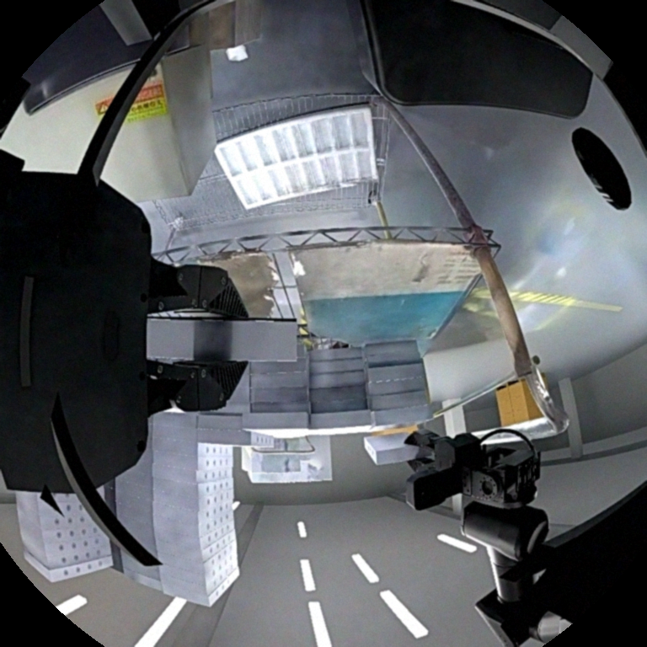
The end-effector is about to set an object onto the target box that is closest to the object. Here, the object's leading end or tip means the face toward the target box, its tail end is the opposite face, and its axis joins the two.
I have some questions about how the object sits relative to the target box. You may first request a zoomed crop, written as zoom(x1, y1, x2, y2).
zoom(330, 380, 450, 500)
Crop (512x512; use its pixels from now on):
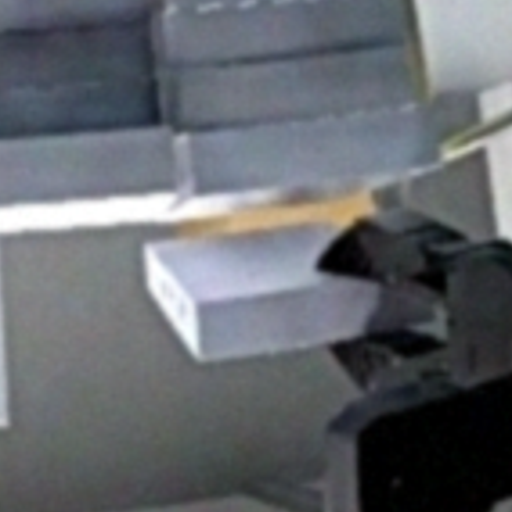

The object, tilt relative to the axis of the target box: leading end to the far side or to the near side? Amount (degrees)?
11° to the near side

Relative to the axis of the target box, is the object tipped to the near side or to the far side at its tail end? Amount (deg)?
11° to the far side

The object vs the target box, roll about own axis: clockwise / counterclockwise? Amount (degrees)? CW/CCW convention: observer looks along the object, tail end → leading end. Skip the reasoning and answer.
1° clockwise

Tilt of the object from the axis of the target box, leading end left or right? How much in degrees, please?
1° right

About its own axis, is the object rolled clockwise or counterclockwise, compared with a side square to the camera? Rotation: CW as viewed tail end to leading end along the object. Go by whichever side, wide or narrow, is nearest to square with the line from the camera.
Clockwise
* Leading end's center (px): (270, 254)
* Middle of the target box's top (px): (280, 200)
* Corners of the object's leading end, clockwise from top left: (144, 243), (323, 219), (432, 264), (194, 303)
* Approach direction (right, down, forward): [-0.05, -0.89, 0.45]
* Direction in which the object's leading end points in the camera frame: [-0.08, -0.96, 0.27]
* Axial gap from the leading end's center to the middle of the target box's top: 27.8 mm
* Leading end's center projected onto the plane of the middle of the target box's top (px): (265, 204)
